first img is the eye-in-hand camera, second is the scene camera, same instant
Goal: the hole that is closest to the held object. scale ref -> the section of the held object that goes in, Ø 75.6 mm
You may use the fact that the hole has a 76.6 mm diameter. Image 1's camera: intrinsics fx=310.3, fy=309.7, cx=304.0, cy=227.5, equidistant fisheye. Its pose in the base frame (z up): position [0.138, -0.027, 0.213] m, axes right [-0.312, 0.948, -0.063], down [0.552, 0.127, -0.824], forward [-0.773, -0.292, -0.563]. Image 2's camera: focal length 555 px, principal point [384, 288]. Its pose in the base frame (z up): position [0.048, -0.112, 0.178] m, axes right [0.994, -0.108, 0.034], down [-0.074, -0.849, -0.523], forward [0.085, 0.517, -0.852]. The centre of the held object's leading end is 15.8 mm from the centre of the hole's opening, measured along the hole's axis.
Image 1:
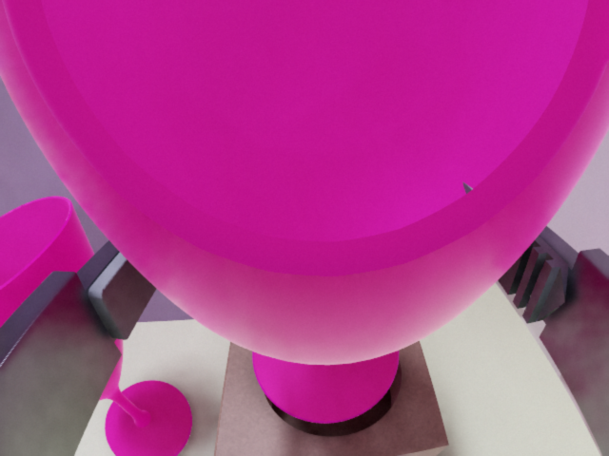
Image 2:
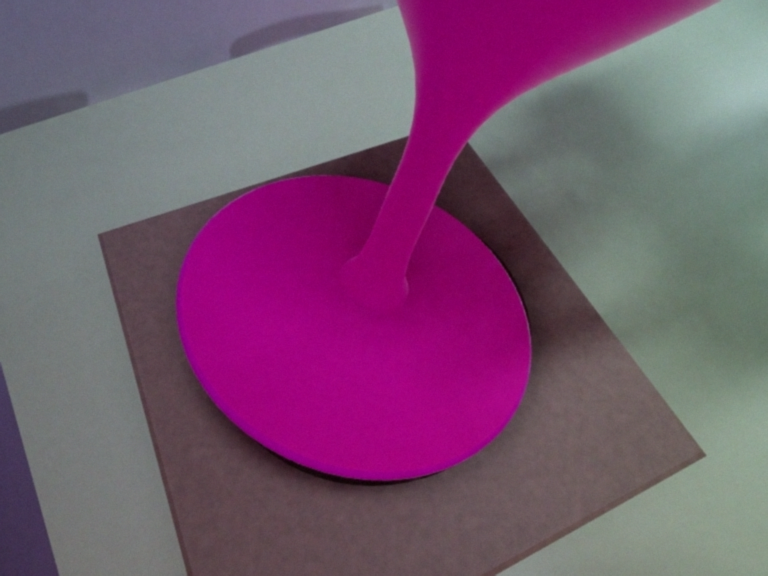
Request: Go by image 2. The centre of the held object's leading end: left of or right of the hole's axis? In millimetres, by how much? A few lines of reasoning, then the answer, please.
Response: Bottom at [365, 303], hole at [373, 321]
Gap along the axis ≈ 15.8 mm
Pushed straight in, it lands at [365, 336]
Its miss has a component of 7.7 px left
Scale that way ≈ 4.17 px/mm
Offset = 7.7 / 4.17 = 1.8 mm
Final answer: left, 1.8 mm
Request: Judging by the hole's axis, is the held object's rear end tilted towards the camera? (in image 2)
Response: no
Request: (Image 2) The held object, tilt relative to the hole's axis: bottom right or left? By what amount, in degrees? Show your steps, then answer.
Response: Bottom at [365, 303]
50 mm back along its center line: [450, 106]
If it were straight, that would be at [367, 121]
The difference has a component of 84.9 px right
At about 7.08 px/mm, that's 84.9 / 7.08 = 12.0 mm
Its rear end leans asin(12.0 / 50) = 14° that way, so its bottom points left
Final answer: left, 14°
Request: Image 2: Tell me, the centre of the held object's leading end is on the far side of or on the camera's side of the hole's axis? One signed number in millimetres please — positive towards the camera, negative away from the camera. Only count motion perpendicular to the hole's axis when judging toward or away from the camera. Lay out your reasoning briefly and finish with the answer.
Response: Image 2: bottom at [365, 303], hole at [373, 321]
Image 1: bottom at [325, 351], hole at [331, 371]
Let g be the gap along the axis, d the offset away from image 2's camera, and s the offset to the right in image 2
s ≈ -1.8 mm
In image 2 it looks 3.7 mm out along the axis: 0.47 g + 0.88 d + 0.01 s = 3.7
In image 1 it looks 10.5 mm out along the axis: 0.49 g - 0.32 d - 0.81 s = 10.5
Solving: g = 15.7 mm, d = -4.2 mm
Final answer: 4.2
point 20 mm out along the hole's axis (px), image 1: [332, 352]
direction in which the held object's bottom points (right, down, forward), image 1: [0.06, 0.65, 0.76]
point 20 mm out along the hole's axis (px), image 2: [374, 276]
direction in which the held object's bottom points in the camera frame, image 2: [-0.27, 0.59, 0.76]
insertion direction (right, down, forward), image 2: [-0.03, 0.52, 0.85]
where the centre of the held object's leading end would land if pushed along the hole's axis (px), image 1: [326, 366]
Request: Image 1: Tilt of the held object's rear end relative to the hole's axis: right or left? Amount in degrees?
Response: right, 1°
